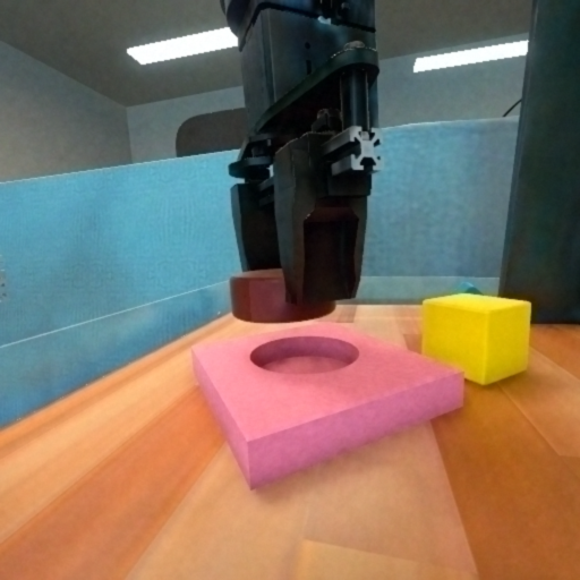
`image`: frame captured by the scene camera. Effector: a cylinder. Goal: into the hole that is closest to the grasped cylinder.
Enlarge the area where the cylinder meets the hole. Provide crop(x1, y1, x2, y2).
crop(170, 220, 420, 470)
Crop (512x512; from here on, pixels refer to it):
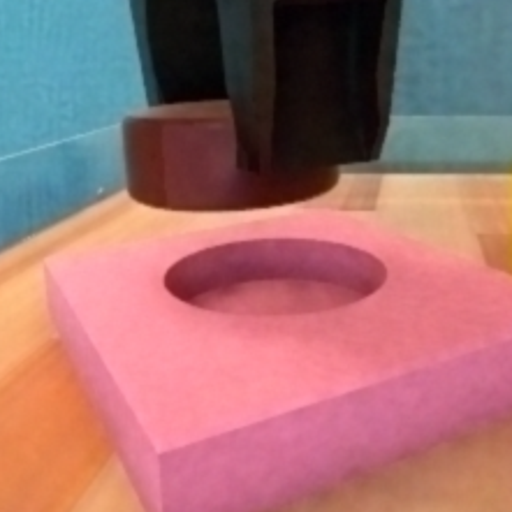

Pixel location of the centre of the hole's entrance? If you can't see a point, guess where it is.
[274, 270]

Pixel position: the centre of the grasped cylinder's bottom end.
[233, 188]

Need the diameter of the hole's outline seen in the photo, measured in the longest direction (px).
223 px

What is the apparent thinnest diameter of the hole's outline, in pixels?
78 px

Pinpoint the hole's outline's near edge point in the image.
[280, 315]

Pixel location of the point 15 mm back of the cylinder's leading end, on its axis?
[229, 114]

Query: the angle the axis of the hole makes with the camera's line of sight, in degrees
70°

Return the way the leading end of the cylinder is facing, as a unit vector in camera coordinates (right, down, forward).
[0.06, 0.99, 0.14]

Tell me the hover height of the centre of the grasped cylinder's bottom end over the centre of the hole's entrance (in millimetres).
16.3 mm

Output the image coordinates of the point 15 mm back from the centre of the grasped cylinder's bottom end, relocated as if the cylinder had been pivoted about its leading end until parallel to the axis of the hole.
[230, 114]

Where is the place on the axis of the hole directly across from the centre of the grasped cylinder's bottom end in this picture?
[271, 190]

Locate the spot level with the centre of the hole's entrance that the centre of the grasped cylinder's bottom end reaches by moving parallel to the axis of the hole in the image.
[237, 267]

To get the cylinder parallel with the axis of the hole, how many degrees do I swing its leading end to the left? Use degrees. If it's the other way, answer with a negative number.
1

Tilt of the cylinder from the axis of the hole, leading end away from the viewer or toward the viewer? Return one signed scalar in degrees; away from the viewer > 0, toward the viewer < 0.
-1

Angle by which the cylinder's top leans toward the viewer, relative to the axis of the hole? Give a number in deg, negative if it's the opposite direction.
-1

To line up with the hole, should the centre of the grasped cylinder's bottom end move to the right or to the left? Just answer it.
Right

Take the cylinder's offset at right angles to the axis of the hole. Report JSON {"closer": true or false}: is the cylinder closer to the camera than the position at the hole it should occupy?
{"closer": false}

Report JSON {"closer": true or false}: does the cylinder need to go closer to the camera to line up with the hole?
{"closer": true}
